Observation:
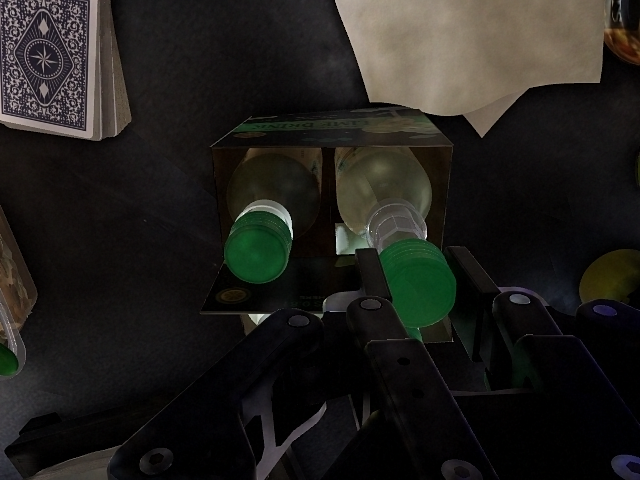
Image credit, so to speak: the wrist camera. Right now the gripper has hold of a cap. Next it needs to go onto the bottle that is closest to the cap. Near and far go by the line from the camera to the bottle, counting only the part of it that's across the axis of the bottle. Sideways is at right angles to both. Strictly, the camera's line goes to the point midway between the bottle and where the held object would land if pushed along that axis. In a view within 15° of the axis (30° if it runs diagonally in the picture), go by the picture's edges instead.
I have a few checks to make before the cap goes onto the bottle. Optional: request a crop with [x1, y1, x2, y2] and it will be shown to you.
[340, 180, 480, 320]
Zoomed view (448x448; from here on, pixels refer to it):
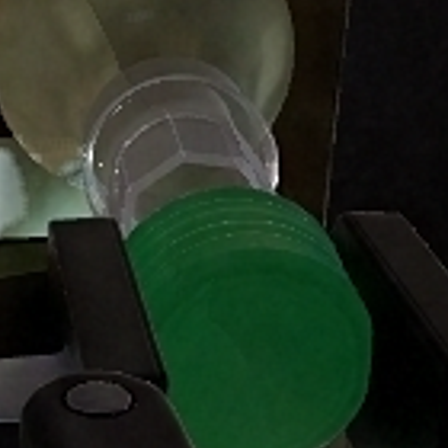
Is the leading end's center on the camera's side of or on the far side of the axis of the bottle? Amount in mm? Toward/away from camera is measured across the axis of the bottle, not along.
Camera's side, 2 mm
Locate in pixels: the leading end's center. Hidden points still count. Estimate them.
(219, 289)
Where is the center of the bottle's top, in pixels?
(198, 226)
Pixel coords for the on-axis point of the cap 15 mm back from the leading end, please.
(246, 355)
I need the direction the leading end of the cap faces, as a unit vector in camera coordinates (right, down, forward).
[-0.01, -0.38, 0.92]
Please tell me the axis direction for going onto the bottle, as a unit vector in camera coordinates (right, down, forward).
[0.01, -0.39, 0.92]
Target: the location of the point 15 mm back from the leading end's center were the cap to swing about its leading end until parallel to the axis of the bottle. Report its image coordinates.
(242, 356)
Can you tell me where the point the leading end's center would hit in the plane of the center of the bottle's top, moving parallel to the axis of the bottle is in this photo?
(193, 211)
